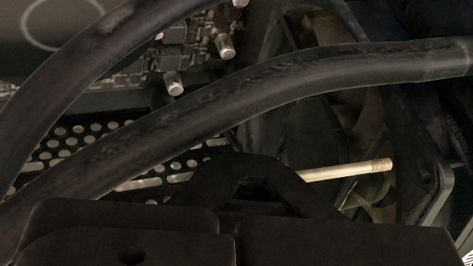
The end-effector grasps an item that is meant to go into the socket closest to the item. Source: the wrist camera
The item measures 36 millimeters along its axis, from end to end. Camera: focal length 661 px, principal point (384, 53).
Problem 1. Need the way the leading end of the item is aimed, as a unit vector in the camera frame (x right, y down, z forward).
[0.86, -0.04, 0.51]

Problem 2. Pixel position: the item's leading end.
(390, 163)

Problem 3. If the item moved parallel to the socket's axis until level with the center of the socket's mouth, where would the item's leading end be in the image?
(428, 157)

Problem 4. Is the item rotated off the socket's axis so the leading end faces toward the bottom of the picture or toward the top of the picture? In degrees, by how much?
Down, 1°

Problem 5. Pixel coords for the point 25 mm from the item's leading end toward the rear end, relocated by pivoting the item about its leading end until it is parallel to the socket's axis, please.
(307, 178)

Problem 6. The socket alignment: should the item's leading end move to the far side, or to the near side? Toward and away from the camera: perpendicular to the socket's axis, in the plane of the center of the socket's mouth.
Far side

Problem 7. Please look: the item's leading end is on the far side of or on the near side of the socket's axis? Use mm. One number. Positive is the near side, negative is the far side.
2.9

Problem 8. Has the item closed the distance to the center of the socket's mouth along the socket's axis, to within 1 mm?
No

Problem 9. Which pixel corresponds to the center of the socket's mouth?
(426, 176)
